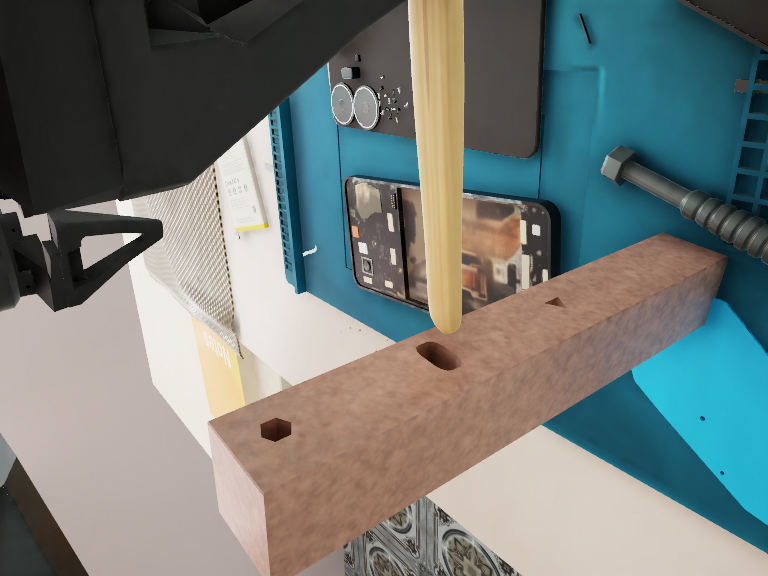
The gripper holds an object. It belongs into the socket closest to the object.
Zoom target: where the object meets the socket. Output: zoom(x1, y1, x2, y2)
zoom(340, 180, 530, 370)
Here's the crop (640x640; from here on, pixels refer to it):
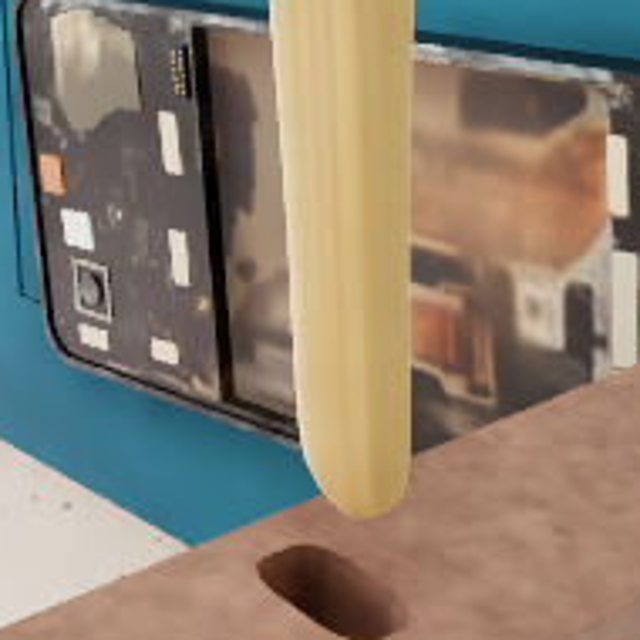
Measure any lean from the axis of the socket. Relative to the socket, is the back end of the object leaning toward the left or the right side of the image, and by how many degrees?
Toward the left side, 5.9 degrees
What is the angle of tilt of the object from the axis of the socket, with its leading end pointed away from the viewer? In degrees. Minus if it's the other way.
+5.3
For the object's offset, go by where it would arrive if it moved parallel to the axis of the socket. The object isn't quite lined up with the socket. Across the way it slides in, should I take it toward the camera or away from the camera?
toward
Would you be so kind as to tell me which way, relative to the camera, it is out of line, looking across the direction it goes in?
Away from the camera
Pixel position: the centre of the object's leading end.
(355, 507)
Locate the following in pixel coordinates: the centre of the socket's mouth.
(333, 591)
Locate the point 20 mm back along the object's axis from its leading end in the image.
(348, 288)
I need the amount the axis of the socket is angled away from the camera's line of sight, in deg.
55.3
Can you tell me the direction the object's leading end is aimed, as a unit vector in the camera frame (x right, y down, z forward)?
[0.08, 0.83, 0.55]
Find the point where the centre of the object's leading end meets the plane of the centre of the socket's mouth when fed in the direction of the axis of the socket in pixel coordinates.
(349, 569)
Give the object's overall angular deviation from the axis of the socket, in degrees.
8.0
